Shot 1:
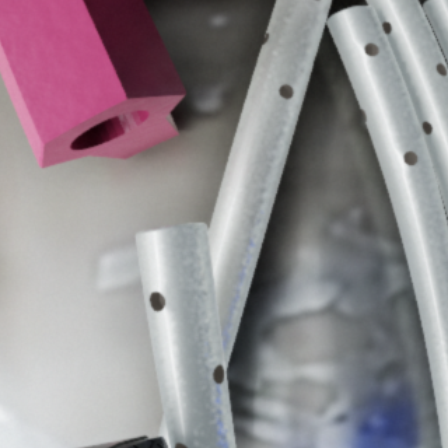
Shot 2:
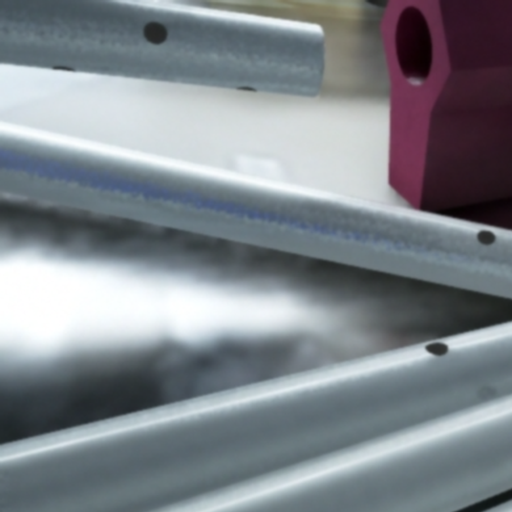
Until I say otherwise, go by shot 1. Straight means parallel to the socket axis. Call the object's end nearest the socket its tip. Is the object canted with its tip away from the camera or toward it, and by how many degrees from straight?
Tip away from the camera, 3°
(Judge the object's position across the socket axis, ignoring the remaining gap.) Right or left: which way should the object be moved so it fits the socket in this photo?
left
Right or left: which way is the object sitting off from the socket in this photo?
right
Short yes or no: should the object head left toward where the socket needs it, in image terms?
Yes
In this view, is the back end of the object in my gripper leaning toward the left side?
Yes
